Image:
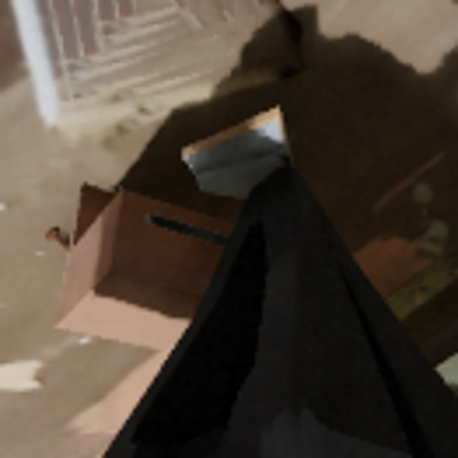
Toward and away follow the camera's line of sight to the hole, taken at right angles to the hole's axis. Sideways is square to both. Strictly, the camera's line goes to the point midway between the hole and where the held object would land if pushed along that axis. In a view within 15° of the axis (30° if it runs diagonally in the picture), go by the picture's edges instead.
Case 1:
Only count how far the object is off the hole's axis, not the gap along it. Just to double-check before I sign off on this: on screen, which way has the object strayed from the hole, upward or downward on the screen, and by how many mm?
Upward, 3.7 mm
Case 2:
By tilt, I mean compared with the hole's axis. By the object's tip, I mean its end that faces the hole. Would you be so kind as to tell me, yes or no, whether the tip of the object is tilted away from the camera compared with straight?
Yes
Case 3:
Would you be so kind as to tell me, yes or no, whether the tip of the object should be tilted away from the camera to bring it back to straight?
No
